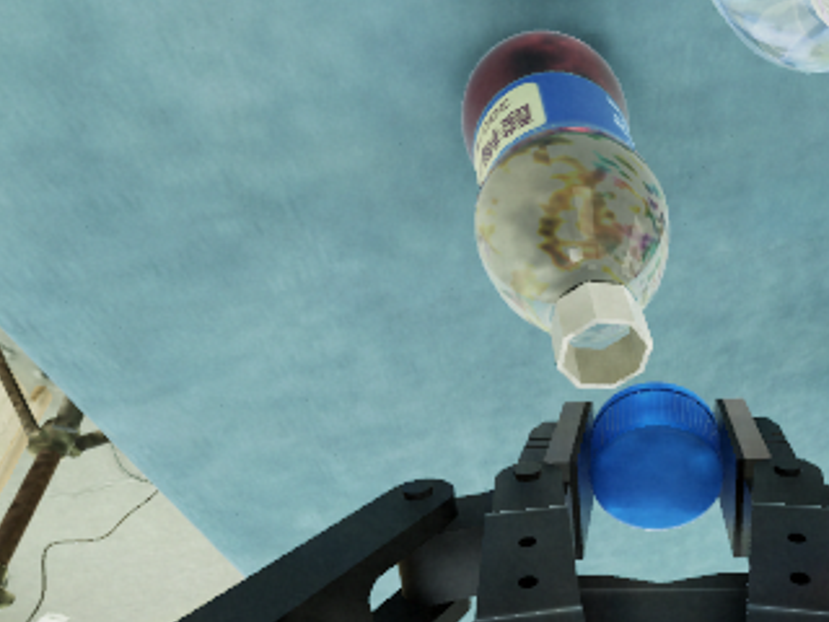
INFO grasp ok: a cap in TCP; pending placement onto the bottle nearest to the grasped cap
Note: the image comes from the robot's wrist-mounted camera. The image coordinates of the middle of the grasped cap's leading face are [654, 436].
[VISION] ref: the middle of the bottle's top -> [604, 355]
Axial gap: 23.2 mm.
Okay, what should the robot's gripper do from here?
Tilt the cap's back end 8° right and 19° away from the camera, pivoting on its leading end. Move the cap 6.5 mm left and 8.3 mm towards the camera. Then guide it straight on.
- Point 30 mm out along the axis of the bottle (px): [627, 444]
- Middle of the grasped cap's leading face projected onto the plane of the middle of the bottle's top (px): [634, 371]
